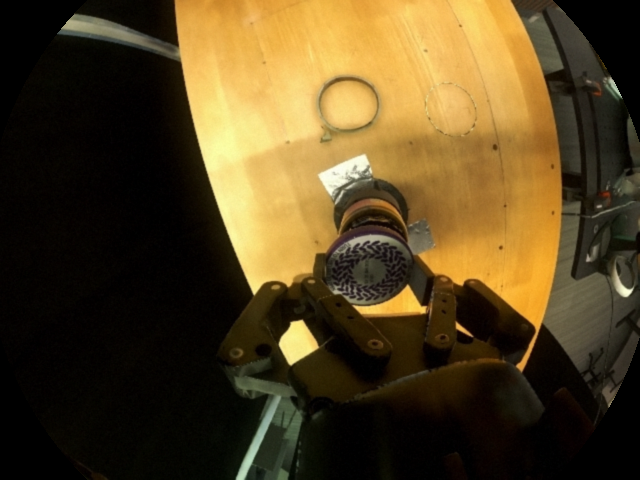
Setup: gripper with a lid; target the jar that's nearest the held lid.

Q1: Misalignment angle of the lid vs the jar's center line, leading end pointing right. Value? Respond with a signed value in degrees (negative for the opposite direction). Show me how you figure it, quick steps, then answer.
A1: Leading end at (367, 265)
10 mm back along its center line: (369, 273)
If it were straight, that would be at (367, 272)
The difference has a component of 1.8 px right
At about 1.42 px/mm, that's 1.8 / 1.42 = 1.3 mm
Its back end leans asin(1.3 / 10) = 7° that way, so its leading end points left
Answer: -7
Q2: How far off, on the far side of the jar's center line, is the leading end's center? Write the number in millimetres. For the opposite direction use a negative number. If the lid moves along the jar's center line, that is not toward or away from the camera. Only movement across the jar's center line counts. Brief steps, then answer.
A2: Leading end at (367, 265), jar at (374, 253)
Gap along the axis ≈ 31.3 mm
Pushed straight on, it lands at (367, 249)
Its miss has a component of 4.9 px closer to the camera
Scale that way ≈ 1.07 px/mm
Offset = 4.9 / 1.07 = 4.6 mm
Answer: -4.6
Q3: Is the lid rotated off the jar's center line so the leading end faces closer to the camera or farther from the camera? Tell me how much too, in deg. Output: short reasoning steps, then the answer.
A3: If it were straight, the lid would be seen about 27° from end-on
It's seen about 37° from end-on
Its back end leans 37 - 27 = 10° farther from the camera, so its leading end points closer to the camera
Answer: 10° closer
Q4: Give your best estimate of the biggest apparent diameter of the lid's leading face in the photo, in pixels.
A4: 88
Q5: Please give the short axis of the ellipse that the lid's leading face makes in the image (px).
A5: 71
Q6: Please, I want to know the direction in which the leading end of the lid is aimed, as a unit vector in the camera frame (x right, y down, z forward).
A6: [0.03, -0.49, 0.87]
